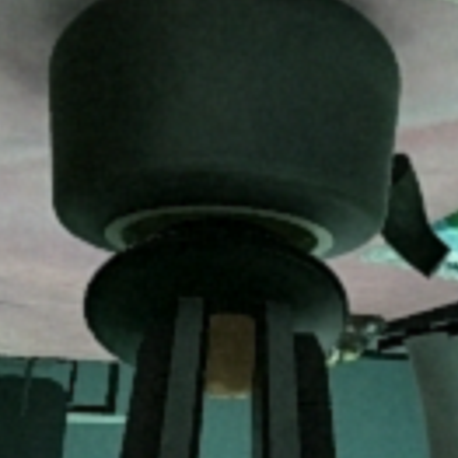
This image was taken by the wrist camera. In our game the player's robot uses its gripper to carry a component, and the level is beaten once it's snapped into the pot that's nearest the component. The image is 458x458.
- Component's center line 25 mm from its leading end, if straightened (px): (213, 384)
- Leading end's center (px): (218, 273)
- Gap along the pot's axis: 9.4 mm
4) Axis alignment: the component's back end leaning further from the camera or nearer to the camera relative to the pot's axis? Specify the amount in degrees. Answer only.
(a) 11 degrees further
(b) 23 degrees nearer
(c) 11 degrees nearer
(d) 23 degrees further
b
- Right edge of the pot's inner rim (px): (317, 246)
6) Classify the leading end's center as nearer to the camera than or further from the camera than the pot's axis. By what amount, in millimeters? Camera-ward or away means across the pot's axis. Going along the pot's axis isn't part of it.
Can't tell exactly from this view: somewhere between 14.0 mm nearer and 0.0 mm. I'd look again from closer, or from another side.
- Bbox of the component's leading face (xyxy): [131, 216, 304, 320]
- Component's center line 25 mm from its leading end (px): (214, 371)
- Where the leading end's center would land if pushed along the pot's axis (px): (219, 235)
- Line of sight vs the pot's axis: 75 degrees
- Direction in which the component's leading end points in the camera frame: [0.00, -0.66, 0.75]
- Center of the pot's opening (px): (219, 242)
